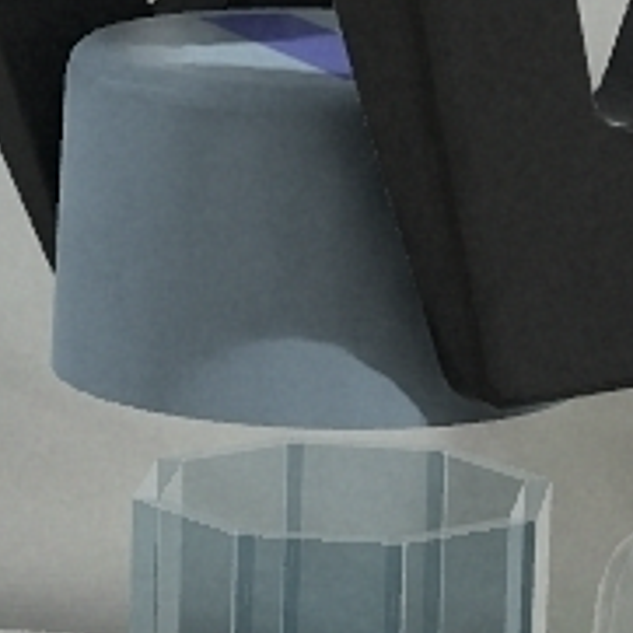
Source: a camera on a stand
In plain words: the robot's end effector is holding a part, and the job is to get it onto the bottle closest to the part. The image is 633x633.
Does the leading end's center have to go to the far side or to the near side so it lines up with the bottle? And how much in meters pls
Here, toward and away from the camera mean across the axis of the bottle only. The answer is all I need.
Near side, 0.004 m
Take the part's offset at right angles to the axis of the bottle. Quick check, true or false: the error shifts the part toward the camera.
False
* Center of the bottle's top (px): (343, 488)
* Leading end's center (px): (320, 369)
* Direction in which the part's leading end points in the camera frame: [-0.04, 0.98, 0.18]
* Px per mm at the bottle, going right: 19.0
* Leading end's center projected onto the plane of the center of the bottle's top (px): (317, 468)
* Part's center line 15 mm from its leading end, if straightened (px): (327, 92)
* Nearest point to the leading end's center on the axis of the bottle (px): (346, 388)
